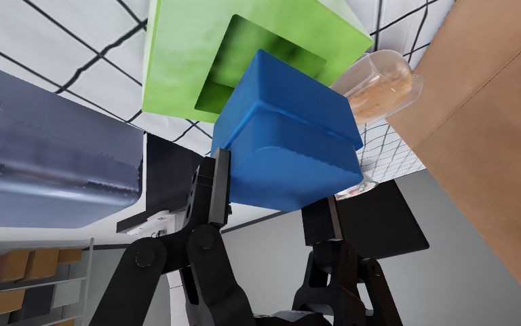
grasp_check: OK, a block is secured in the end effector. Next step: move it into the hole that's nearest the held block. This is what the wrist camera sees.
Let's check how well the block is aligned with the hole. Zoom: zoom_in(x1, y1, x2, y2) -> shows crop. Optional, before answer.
zoom_in(120, 0, 400, 280)
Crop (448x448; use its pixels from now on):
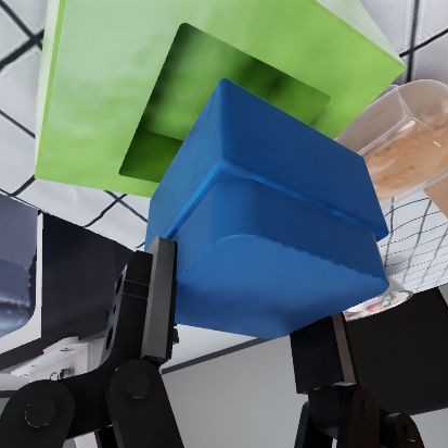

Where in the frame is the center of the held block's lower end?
[249, 179]

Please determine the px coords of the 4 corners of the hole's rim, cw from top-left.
[181, 20], [332, 97], [241, 199], [117, 174]

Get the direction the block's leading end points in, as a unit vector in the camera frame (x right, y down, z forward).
[-0.02, -0.86, 0.51]

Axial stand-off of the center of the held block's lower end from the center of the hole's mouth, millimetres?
16.7 mm

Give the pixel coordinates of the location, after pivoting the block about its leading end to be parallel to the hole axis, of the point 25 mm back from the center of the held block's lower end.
[266, 230]

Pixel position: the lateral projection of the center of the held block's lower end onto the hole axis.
[230, 169]

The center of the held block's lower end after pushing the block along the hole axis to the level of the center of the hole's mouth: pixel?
[240, 149]

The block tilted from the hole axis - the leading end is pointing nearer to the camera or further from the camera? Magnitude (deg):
8° further

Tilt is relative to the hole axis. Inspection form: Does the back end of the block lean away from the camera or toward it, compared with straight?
The back end leans 8° toward the camera.

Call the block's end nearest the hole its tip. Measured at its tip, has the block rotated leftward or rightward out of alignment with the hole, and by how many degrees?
Rightward, 10°

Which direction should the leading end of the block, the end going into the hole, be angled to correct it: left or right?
left

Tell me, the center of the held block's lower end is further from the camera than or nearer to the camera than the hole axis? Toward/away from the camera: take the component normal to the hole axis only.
further

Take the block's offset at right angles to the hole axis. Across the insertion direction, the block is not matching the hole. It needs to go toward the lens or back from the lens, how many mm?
Toward the lens, 10.1 mm.

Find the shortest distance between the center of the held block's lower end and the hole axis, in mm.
11.8
